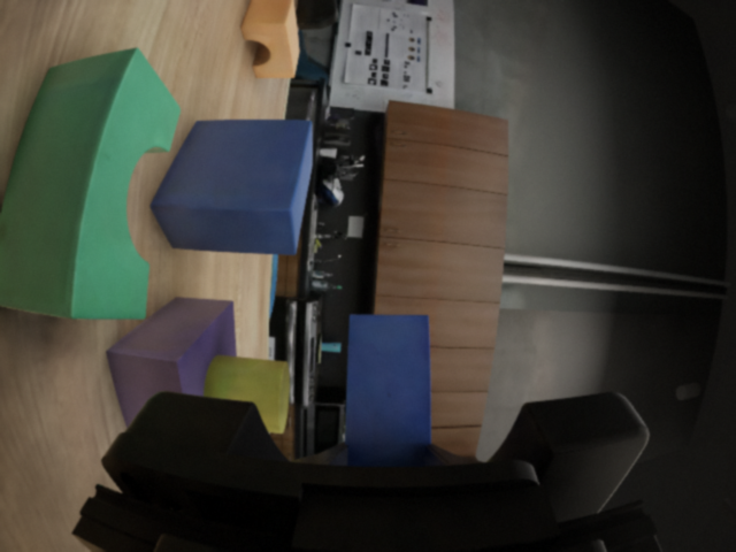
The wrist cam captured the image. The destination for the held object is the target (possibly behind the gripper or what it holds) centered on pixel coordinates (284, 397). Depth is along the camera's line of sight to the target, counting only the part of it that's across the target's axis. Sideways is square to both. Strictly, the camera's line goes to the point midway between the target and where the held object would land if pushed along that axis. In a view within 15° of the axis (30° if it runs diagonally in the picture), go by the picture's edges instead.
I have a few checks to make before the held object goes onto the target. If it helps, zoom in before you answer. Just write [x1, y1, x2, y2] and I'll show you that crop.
[180, 292, 440, 552]
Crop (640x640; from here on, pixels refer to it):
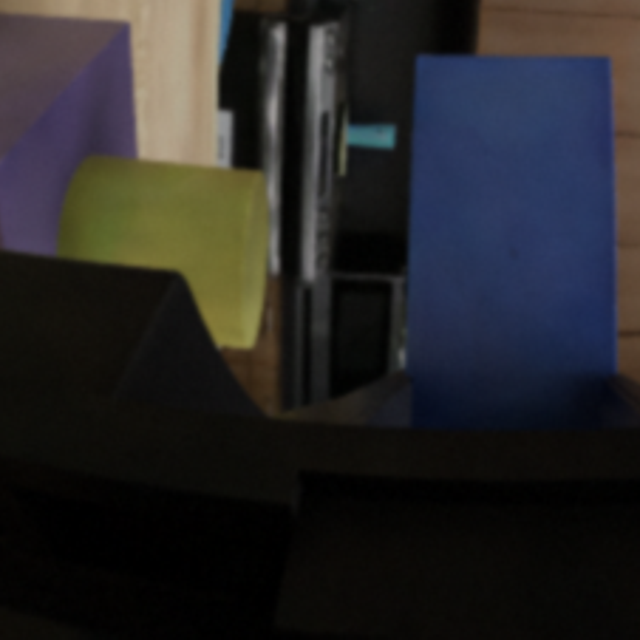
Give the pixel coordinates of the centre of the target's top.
(257, 259)
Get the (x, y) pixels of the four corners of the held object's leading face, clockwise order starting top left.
(413, 50), (442, 135), (435, 420), (400, 473)
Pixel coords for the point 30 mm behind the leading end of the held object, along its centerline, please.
(565, 270)
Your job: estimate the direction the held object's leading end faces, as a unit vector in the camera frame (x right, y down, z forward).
[-1.00, 0.00, 0.05]
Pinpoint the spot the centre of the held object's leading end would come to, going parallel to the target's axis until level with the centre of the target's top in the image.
(260, 259)
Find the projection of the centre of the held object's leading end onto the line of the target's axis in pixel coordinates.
(426, 270)
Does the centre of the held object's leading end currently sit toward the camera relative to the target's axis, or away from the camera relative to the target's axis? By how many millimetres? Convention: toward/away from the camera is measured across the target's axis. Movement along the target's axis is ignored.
Unclear from this view: probably between 4.0 mm toward and 14.0 mm away. I'd look again from closer, or from another side.
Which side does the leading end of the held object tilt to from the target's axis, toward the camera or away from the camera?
away
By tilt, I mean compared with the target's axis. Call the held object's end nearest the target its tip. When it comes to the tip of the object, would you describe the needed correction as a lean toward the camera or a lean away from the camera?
Toward
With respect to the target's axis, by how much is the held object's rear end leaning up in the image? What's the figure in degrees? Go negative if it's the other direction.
1
